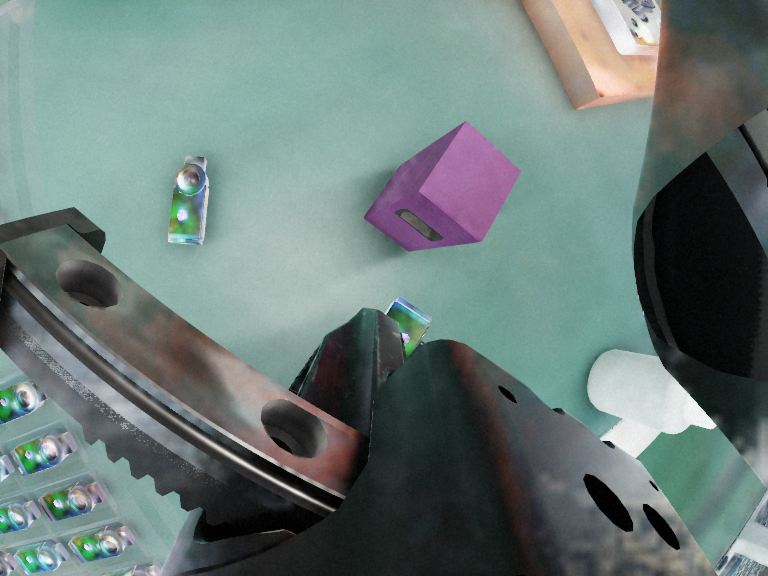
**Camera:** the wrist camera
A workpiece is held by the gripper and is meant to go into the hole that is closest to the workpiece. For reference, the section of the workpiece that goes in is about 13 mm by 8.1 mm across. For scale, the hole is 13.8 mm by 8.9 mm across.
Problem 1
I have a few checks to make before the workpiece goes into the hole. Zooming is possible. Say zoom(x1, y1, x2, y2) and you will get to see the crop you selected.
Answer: zoom(360, 150, 560, 350)
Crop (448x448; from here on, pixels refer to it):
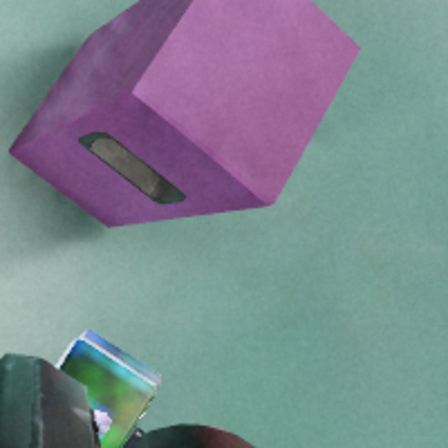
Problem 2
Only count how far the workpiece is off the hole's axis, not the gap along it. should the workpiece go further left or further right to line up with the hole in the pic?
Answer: further left
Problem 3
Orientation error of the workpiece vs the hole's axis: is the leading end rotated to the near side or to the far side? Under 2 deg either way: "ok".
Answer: ok
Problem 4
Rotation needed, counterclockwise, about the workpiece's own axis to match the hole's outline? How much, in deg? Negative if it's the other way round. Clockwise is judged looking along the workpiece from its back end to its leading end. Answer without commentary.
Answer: -17
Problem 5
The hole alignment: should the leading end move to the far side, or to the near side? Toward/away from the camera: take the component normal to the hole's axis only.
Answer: far side
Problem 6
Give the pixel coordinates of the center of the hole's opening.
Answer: [132, 169]
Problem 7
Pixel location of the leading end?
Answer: [121, 355]
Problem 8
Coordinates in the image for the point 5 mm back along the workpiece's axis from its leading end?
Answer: [101, 386]
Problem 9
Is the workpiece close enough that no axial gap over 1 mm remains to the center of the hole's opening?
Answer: no
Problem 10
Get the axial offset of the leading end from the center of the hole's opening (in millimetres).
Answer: 24
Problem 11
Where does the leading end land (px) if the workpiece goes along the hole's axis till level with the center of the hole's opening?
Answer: [211, 208]
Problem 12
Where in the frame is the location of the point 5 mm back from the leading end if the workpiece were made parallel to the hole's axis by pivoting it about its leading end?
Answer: [102, 386]
